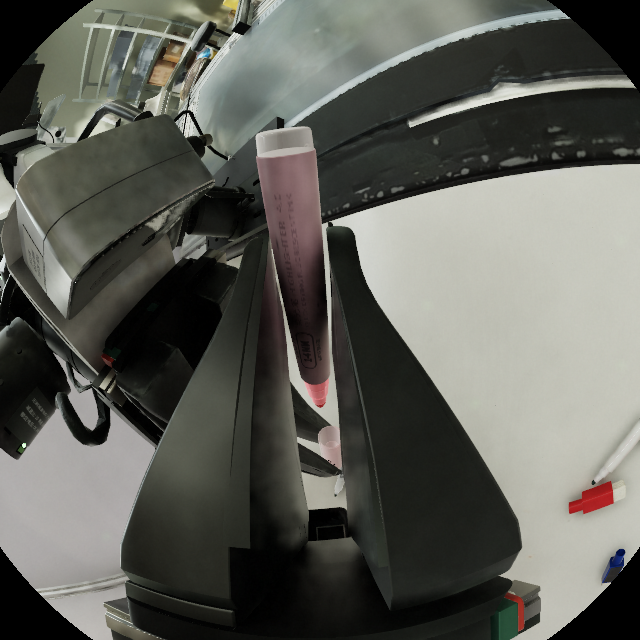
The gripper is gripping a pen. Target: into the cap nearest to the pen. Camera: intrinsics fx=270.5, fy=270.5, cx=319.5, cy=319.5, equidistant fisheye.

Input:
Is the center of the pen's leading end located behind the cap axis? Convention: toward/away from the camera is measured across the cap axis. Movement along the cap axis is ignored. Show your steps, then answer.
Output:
Leading end at (320, 406), cap at (330, 437)
Gap along the axis ≈ 18.5 mm
Pushed straight in, it lands at (322, 423)
Its miss has a component of 15.0 px away from the viewer
Scale that way ≈ 1.83 px/mm
Offset = 15.0 / 1.83 = 8.2 mm
Answer: yes
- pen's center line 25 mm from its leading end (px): (315, 374)
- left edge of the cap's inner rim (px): (319, 438)
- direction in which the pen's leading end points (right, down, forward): [0.07, 0.72, 0.69]
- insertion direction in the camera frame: [0.07, 0.72, 0.69]
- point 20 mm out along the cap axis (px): (328, 420)
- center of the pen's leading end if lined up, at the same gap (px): (329, 421)
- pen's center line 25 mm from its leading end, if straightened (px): (315, 374)
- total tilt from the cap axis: 0°
